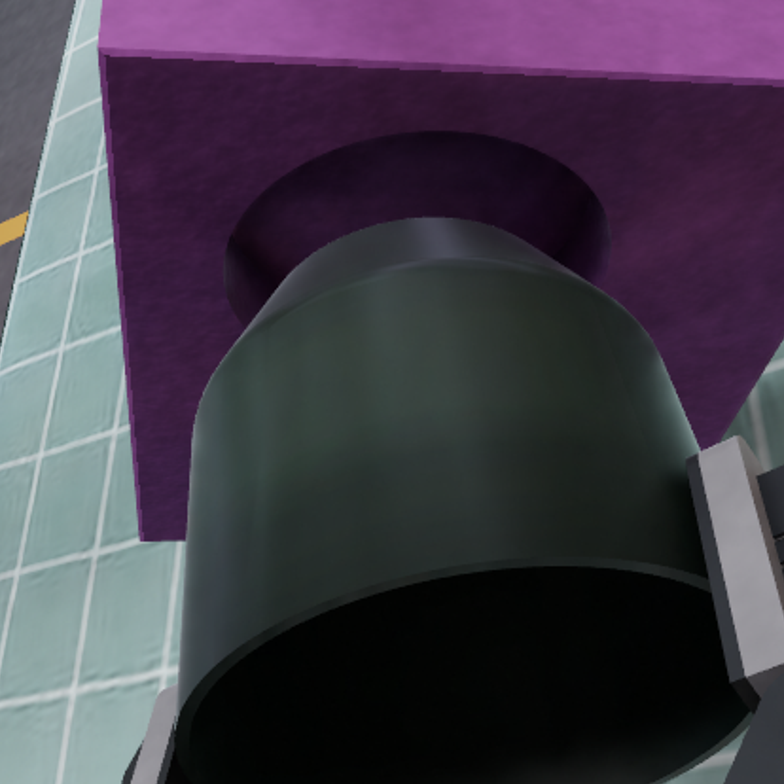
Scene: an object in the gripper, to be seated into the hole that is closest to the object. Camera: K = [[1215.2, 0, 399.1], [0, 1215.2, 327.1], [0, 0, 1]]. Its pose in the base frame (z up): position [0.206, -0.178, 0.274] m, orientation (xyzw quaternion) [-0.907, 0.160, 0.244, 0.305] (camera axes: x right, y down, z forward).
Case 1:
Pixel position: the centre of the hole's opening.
x=418, y=273
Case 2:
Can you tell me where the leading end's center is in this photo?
x=414, y=328
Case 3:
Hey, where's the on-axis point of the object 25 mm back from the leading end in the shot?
x=435, y=449
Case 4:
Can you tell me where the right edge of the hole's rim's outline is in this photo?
x=611, y=251
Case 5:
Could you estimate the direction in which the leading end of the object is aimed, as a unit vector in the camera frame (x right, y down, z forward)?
[-0.11, -0.73, 0.68]
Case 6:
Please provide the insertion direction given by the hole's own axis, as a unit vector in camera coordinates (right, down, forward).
[-0.08, -0.79, 0.60]
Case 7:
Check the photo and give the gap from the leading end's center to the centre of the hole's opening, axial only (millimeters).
18 mm
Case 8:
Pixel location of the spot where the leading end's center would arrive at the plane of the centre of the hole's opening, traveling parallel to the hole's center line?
x=405, y=248
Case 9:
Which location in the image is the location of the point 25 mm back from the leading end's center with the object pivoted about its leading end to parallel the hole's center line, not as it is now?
x=429, y=459
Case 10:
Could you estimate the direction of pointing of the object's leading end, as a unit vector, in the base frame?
[-0.01, 1.00, -0.07]
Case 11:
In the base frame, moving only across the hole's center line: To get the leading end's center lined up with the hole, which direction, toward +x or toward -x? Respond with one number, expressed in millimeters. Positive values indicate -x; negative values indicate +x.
2
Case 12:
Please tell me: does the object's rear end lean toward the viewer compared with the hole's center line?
yes
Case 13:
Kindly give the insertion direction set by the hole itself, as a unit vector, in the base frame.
[0.07, 1.00, 0.00]
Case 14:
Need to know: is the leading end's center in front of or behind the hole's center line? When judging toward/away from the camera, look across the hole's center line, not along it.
in front
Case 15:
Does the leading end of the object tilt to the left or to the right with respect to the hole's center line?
left
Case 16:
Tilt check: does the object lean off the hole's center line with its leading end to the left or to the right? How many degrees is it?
left, 2°
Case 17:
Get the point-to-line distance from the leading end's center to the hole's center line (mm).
7 mm
